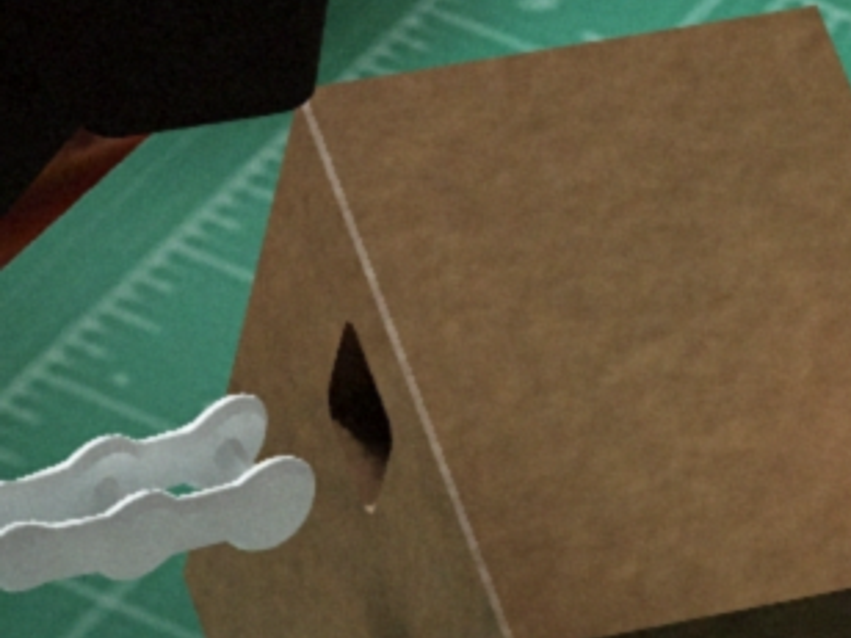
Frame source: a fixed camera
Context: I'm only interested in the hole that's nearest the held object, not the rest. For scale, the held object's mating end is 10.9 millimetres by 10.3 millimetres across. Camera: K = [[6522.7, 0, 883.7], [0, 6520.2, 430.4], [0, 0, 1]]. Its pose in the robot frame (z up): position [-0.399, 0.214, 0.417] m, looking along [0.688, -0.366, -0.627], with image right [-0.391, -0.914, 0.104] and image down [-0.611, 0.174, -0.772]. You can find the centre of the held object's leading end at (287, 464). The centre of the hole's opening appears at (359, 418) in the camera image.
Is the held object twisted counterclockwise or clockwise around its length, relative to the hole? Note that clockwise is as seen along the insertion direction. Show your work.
Across its leading end, its midline runs from (257, 424) to (317, 505)
Matched to the hole, that would run from (260, 416) to (314, 512)
So it's rolled about 11° counterclockwise
Answer: Counterclockwise
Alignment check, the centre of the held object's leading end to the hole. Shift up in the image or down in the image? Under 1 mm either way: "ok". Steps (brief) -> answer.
Leading end at (287, 464), hole at (359, 418)
Gap along the axis ≈ 5.1 mm
Pushed straight in, it lands at (345, 454)
Its miss has a component of 32.0 px down in the image
Scale that way ≈ 11.91 px/mm
Offset = 32.0 / 11.91 = 2.7 mm
Answer: Up
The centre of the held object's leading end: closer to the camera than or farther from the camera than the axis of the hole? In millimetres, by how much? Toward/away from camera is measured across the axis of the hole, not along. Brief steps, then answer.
Leading end at (287, 464), hole at (359, 418)
Gap along the axis ≈ 5.1 mm
Pushed straight in, it lands at (345, 454)
Its miss has a component of 20.2 px farther from the camera
Scale that way ≈ 3.47 px/mm
Offset = 20.2 / 3.47 = 5.8 mm
Answer: Farther, 5.8 mm
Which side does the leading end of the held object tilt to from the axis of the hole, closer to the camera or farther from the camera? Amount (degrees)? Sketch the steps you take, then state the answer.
If it were straight, the held object would be seen about 74° from end-on
It's seen about 60° from end-on
Its tail end leans 74 - 60 = 14° closer to the camera, so its leading end points farther from the camera
Answer: Farther, 14°
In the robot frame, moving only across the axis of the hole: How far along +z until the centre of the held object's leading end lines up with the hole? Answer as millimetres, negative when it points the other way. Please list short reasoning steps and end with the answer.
Move down in the image ≈ -2.7 mm, along [-0.66, 0.00, -0.75]
Move farther from the camera ≈ -5.8 mm, along [0.75, 0.00, -0.66]
z: -2.7 × -0.75 + -5.8 × -0.66 = 5.9 mm
Answer: 5.9
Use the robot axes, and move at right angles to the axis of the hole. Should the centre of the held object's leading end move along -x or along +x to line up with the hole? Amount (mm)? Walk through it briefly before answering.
Move down in the image ≈ -2.7 mm, along [-0.66, 0.00, -0.75]
Move farther from the camera ≈ -5.8 mm, along [0.75, 0.00, -0.66]
x: -2.7 × -0.66 + -5.8 × 0.75 = -2.6 mm
Answer: -x, 2.6 mm
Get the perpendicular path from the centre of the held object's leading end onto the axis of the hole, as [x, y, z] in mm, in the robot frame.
[-2.6, 0.0, 5.9]
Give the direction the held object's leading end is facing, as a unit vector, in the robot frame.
[0.21, -0.97, -0.14]
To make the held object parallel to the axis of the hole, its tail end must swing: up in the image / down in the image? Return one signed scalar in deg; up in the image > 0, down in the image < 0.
2
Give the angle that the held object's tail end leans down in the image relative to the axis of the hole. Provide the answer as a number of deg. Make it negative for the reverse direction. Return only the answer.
2
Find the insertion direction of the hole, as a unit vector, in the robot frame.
[0.00, -1.00, 0.00]
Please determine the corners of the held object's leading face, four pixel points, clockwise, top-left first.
(268, 389), (329, 470), (306, 540), (246, 459)
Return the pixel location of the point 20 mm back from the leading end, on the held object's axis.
(82, 511)
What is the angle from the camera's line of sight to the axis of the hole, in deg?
73°
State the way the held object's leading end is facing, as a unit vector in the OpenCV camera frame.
[0.79, -0.19, 0.58]
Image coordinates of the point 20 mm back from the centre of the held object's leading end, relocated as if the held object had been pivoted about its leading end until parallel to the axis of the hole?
(58, 507)
